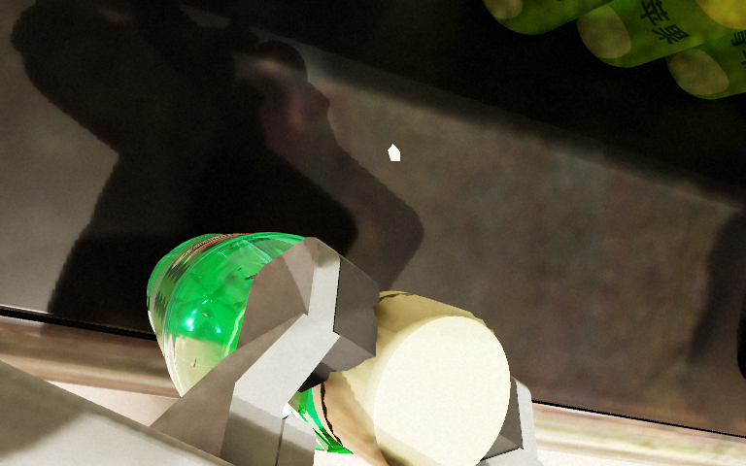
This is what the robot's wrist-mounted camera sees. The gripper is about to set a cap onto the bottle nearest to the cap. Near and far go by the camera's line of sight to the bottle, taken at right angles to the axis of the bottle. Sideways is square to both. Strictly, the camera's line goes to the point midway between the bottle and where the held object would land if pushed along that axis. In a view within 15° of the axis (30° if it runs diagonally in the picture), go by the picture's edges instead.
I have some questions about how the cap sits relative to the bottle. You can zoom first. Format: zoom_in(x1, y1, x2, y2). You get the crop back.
zoom_in(210, 116, 560, 466)
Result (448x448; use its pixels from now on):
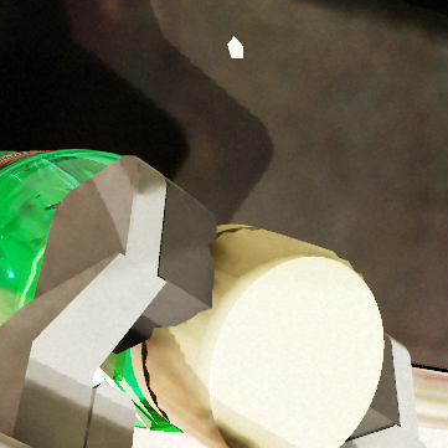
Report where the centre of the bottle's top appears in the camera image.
(193, 353)
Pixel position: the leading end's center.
(224, 327)
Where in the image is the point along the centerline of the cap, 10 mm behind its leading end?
(263, 346)
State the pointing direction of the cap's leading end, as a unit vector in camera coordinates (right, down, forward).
[-0.53, -0.08, 0.85]
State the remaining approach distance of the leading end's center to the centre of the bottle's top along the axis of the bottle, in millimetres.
6.1 mm
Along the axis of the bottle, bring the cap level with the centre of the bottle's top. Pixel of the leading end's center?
(209, 320)
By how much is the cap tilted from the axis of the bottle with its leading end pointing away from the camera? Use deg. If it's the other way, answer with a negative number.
-13.0
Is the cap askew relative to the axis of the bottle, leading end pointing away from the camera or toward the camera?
Toward
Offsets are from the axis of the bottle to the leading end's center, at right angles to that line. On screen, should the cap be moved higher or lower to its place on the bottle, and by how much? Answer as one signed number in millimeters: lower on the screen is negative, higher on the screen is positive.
-5.5 mm
